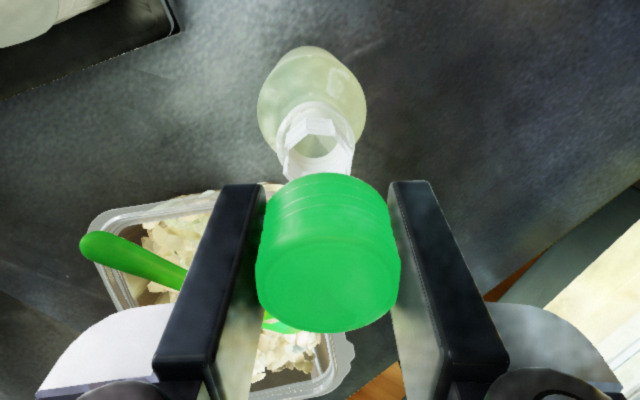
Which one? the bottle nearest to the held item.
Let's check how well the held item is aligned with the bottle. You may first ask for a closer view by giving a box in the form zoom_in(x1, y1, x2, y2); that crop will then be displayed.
zoom_in(180, 50, 470, 340)
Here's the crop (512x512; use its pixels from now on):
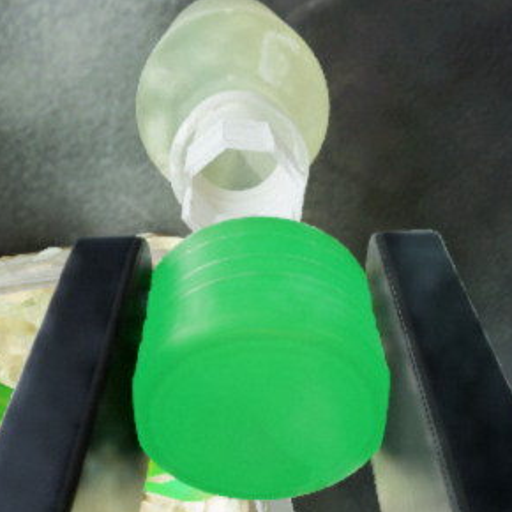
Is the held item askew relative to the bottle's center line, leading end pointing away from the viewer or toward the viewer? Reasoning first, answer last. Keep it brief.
If it were straight, the held item would be seen about 29° from end-on
It's seen about 38° from end-on
Its back end leans 38 - 29 = 9° away from the viewer, so its leading end points toward the viewer
Answer: Toward
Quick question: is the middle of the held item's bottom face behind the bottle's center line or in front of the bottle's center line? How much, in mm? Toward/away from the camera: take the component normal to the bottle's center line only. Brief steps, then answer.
Leading end at (257, 304), bottle at (242, 200)
Gap along the axis ≈ 31.2 mm
Pushed straight on, it lands at (246, 210)
Its miss has a component of 10.4 px away from the viewer
Scale that way ≈ 6.01 px/mm
Offset = 10.4 / 6.01 = 1.7 mm
Answer: 1.7 mm behind
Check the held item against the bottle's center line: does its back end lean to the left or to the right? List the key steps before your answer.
Leading end at (257, 304)
10 mm back along its center line: (259, 364)
If it were straight, that would be at (262, 351)
The difference has a component of 4.5 px to the left
At about 9.88 px/mm, that's 4.5 / 9.88 = 0.5 mm
Its back end leans asin(0.5 / 10) = 3° that way, so its leading end points to the right
Answer: Left
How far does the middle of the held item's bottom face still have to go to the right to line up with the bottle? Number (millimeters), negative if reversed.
-0.3
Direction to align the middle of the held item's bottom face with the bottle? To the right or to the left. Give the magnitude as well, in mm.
0.3 mm left
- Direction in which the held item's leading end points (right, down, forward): [-0.01, -0.57, 0.82]
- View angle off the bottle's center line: 19 degrees
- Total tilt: 10 degrees
